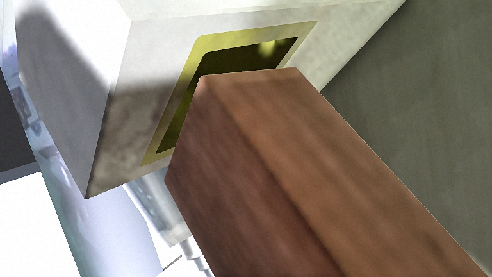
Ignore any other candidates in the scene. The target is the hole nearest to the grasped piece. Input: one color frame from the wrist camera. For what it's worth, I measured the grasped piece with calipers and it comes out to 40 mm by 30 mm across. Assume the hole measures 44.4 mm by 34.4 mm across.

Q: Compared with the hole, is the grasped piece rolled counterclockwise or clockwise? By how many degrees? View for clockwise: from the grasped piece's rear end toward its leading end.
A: Clockwise, 1°
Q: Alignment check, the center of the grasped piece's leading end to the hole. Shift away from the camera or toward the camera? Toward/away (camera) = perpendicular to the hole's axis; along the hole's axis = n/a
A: Away
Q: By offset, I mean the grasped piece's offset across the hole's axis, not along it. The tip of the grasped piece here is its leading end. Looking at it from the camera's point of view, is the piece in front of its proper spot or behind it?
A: front
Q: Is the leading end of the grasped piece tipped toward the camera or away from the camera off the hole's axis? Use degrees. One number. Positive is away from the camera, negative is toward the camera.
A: +11
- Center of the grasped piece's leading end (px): (225, 124)
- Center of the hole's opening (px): (223, 98)
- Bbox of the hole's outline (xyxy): [154, 36, 299, 154]
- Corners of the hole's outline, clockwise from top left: (204, 52), (299, 36), (234, 124), (154, 154)
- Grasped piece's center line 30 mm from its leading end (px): (288, 214)
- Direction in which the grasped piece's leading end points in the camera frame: [-0.53, -0.73, 0.43]
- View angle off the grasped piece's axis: 61°
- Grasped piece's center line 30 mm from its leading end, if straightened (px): (289, 216)
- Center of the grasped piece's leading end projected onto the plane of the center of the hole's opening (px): (208, 100)
